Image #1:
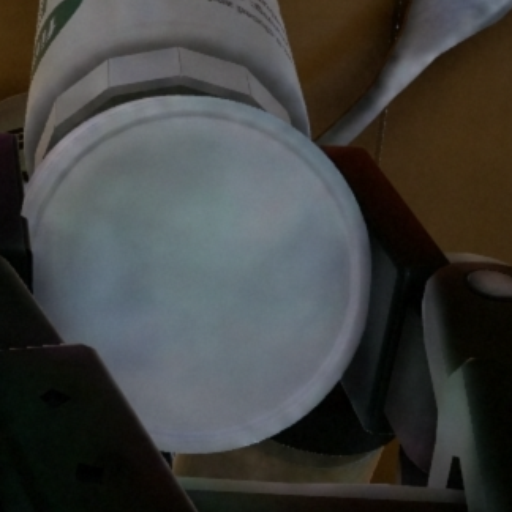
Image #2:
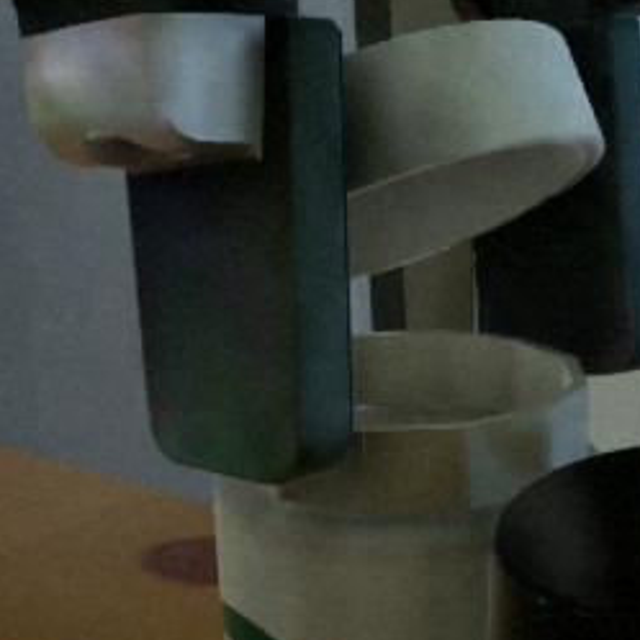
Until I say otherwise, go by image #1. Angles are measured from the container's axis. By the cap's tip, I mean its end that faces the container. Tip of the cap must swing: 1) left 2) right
2
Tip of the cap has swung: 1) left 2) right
1
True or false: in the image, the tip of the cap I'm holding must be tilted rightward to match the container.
True
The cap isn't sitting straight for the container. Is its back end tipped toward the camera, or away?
Toward
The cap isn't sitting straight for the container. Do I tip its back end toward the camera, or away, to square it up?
Away
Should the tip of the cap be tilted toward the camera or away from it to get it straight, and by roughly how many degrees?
Toward the camera, 28°
